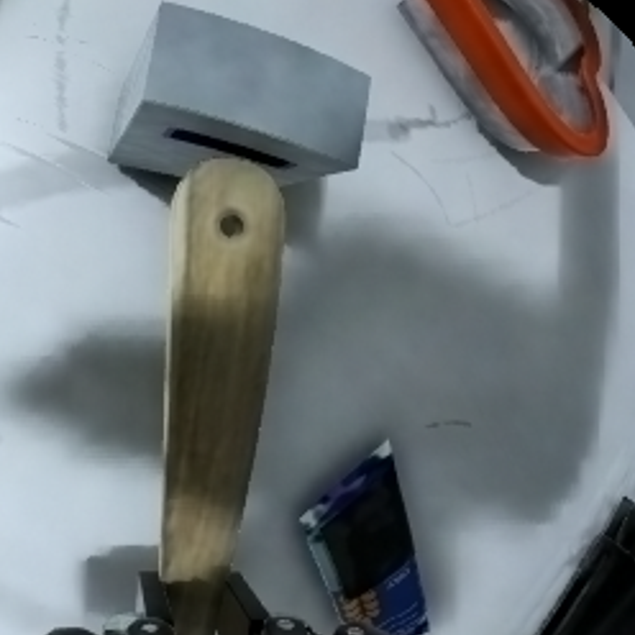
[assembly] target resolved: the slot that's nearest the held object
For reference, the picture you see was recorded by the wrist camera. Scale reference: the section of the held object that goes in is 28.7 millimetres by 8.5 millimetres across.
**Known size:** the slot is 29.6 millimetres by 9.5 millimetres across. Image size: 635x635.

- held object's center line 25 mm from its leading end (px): [226, 251]
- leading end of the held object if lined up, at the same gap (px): [228, 157]
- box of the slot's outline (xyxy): [168, 128, 292, 168]

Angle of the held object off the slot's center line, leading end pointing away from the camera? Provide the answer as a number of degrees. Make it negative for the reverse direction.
-3

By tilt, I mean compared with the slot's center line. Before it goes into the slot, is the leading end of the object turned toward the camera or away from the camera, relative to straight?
toward
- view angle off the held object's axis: 77°
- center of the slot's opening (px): [230, 148]

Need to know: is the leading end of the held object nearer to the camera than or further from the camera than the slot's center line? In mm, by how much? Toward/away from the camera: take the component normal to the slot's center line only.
Hard to tell from this view: probably between 4.0 mm nearer and 6.0 mm further. I'd look again from closer, or from another side.

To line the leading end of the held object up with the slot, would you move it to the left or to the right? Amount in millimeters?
left, 0.5 mm
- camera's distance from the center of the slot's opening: 13.6 cm

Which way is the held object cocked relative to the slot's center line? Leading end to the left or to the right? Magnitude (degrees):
left, 8°
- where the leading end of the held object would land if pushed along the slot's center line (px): [232, 151]
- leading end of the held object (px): [230, 160]
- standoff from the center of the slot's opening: 2.5 mm
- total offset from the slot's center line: 2.5 mm
